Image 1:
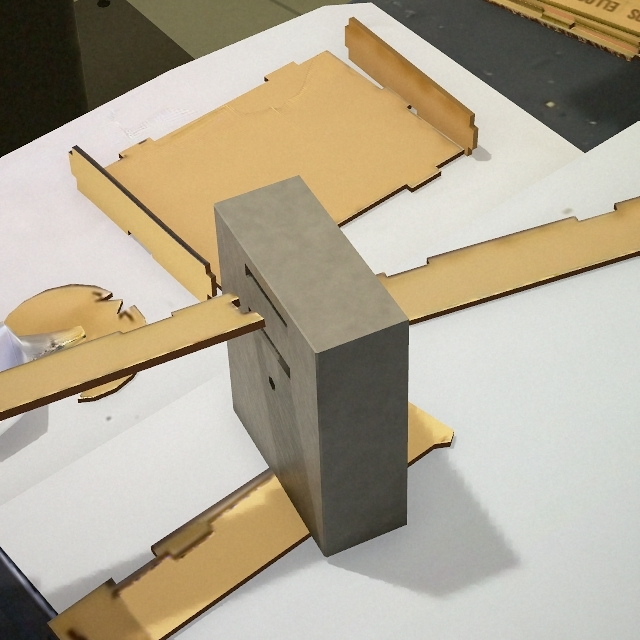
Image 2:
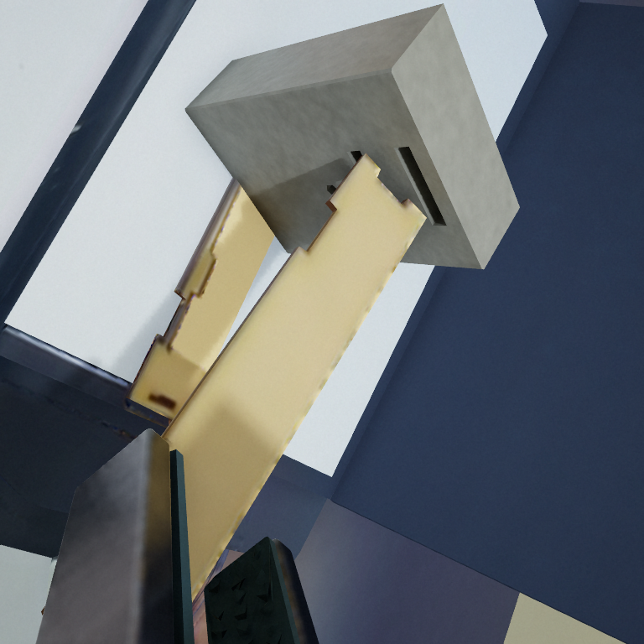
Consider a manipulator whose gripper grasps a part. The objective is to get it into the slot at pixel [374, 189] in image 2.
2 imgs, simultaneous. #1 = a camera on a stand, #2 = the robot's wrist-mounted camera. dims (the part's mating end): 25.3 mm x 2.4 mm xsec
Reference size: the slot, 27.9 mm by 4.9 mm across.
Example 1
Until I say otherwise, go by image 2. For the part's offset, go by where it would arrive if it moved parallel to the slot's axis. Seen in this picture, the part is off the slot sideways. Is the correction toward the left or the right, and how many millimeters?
Toward the left, 4.3 mm
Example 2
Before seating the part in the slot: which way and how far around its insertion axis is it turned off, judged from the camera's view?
counterclockwise 22°
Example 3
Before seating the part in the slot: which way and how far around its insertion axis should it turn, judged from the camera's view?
clockwise 22°
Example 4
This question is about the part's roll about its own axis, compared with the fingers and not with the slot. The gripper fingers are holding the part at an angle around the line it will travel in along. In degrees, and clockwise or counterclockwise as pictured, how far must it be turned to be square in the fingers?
9 degrees, clockwise
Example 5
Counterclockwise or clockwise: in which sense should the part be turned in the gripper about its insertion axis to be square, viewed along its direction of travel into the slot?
Clockwise
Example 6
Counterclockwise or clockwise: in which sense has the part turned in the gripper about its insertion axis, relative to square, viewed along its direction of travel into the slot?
Counterclockwise
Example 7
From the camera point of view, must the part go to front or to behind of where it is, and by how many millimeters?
To behind, 11.6 mm
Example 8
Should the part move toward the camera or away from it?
away
